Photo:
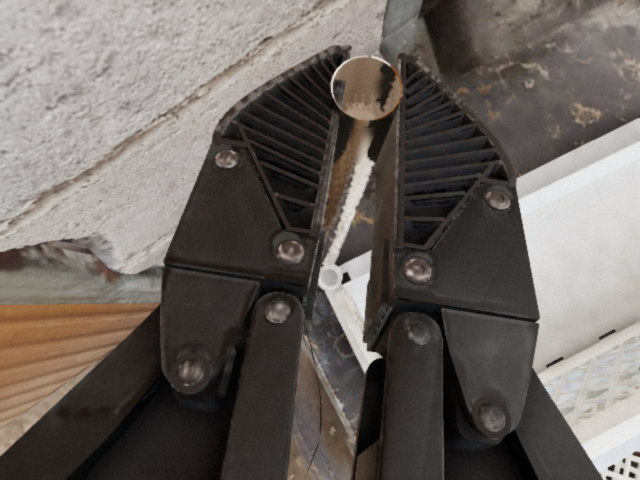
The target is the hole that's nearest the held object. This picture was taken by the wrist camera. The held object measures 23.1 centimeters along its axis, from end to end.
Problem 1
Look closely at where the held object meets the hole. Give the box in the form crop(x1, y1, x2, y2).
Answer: crop(280, 200, 380, 300)
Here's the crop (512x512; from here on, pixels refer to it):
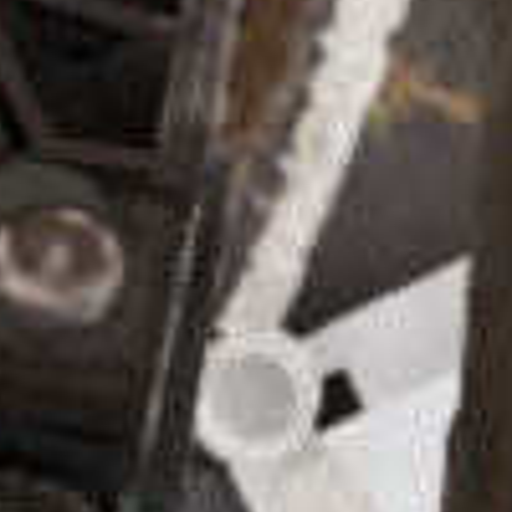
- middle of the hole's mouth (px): (257, 389)
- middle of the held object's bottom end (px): (243, 284)
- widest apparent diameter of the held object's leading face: 105 px
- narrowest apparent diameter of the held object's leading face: 103 px
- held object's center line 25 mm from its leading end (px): (249, 256)
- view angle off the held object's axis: 9 degrees
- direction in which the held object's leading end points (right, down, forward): [-0.02, 0.19, 0.98]
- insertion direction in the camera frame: [-0.01, 0.16, 0.99]

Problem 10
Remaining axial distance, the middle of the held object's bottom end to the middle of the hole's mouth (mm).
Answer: Can't tell exactly from nearly end-on: roughly 21 to 56 mm. A look from the side would settle it.
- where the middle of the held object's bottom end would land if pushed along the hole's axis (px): (237, 304)

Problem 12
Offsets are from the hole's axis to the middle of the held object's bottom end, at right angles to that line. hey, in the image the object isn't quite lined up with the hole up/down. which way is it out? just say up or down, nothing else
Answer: up

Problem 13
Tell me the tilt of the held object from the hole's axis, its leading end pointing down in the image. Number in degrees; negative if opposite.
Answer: +2

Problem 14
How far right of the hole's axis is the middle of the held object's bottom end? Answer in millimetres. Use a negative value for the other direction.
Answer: -3.1
